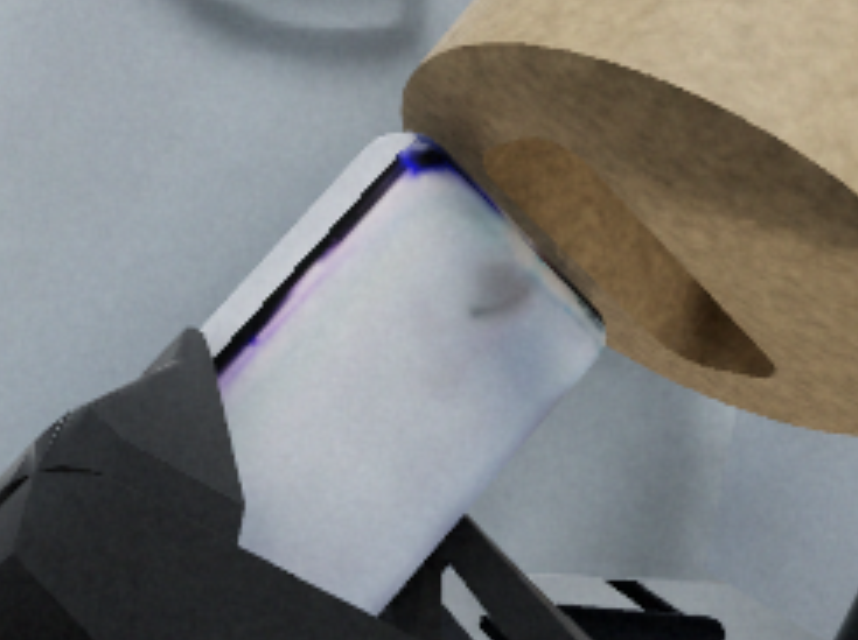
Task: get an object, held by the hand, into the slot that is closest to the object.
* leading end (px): (509, 226)
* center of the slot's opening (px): (628, 267)
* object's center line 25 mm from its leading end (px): (438, 307)
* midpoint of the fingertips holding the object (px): (314, 437)
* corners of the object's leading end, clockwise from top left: (402, 130), (431, 128), (615, 321), (569, 302)
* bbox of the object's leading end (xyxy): [402, 128, 615, 321]
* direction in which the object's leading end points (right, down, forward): [0.66, -0.75, 0.08]
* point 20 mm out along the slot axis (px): (575, 344)
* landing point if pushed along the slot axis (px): (514, 219)
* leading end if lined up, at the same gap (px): (622, 275)
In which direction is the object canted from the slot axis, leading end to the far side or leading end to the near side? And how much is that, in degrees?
7° to the near side
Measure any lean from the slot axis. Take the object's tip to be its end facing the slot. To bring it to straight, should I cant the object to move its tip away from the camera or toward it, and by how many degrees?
Tip away from the camera, 7°
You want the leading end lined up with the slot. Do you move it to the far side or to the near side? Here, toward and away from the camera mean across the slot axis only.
near side
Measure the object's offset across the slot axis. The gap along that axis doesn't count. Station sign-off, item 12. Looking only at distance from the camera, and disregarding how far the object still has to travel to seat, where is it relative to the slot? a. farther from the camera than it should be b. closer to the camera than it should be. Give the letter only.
a
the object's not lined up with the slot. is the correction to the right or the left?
to the right
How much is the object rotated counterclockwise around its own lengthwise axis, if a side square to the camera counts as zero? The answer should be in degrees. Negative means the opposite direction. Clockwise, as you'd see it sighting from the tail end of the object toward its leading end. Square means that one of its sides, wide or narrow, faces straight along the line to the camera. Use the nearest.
-23
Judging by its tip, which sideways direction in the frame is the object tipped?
Right
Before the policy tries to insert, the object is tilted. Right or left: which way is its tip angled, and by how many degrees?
Right, 6 degrees
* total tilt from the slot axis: 9°
